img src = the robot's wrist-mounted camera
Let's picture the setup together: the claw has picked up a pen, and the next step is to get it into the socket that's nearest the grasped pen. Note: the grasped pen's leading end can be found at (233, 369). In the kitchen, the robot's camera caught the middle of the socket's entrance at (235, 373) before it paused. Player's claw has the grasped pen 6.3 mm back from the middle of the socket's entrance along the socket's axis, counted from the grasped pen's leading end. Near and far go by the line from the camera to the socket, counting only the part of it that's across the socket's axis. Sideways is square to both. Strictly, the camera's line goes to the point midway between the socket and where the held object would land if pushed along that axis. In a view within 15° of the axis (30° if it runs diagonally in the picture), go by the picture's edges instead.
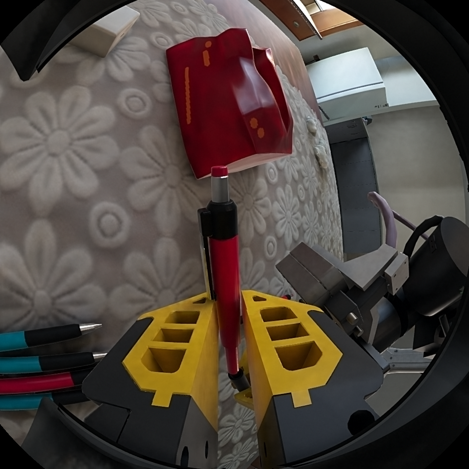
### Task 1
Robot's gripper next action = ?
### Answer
Tilt the pen's rear end 10° left and 7° away from the camera, pivoting on its leading end. Then guide it straight in.

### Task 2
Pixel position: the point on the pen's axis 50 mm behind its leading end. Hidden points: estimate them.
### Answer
(229, 323)

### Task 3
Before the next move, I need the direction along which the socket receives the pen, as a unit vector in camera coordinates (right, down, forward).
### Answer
[0.24, 0.88, 0.40]

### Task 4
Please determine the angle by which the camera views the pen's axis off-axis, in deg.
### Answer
27°

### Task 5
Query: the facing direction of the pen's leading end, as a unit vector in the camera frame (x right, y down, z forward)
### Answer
[0.03, 0.90, 0.43]

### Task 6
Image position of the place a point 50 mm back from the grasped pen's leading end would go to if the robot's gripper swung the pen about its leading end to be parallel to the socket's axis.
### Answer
(208, 323)

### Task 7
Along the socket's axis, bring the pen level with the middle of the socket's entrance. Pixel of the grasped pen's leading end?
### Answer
(235, 373)
